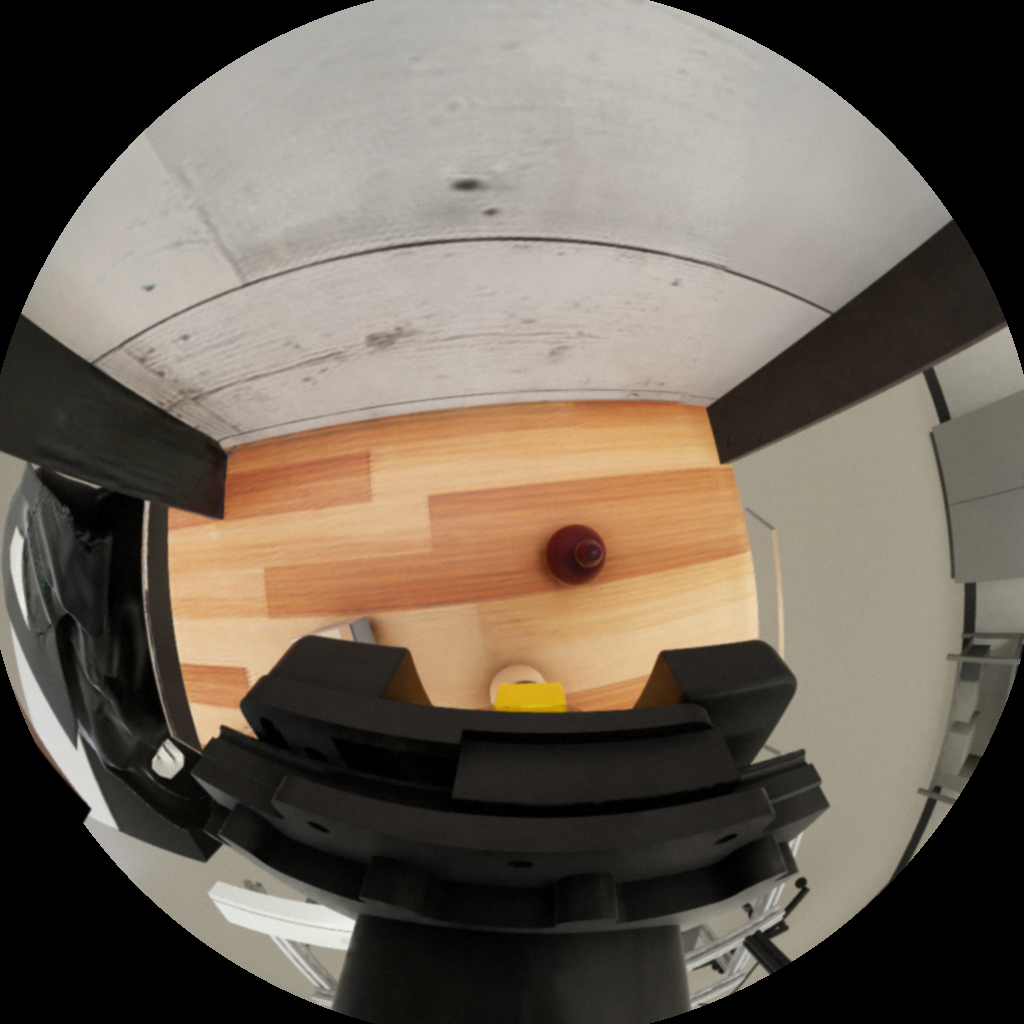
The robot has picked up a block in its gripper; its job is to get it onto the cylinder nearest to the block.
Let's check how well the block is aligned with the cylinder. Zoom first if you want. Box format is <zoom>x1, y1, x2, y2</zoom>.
<zoom>470, 650, 600, 780</zoom>
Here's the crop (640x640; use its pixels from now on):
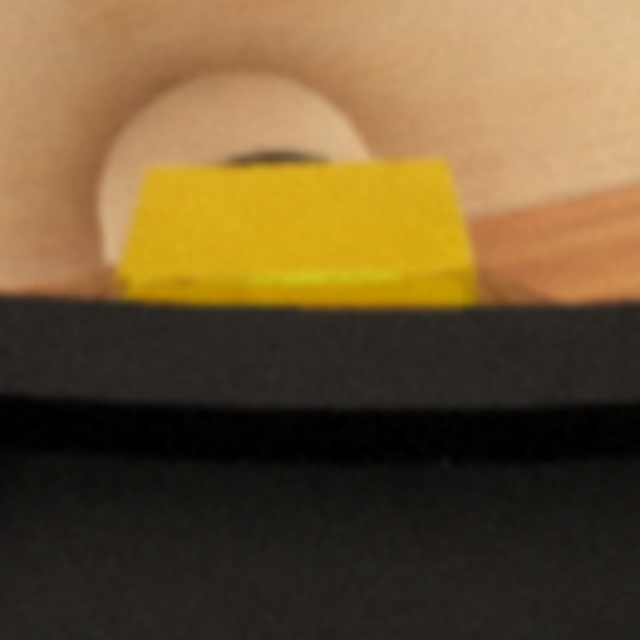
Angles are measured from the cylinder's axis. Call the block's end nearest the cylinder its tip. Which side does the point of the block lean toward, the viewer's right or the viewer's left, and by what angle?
The viewer's right, 8°
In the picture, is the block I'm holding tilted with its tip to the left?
No
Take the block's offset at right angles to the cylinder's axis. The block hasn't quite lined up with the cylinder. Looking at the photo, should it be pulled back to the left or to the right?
It should be pulled back to the left.
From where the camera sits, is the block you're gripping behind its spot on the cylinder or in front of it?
Behind
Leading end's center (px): [299, 303]
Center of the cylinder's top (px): [271, 293]
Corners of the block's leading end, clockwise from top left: [143, 164], [449, 156], [450, 428], [155, 435]
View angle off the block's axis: 23°
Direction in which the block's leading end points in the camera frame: [0.05, 0.15, 0.99]
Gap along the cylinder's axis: 2.6 mm
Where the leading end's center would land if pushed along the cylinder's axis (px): [295, 293]
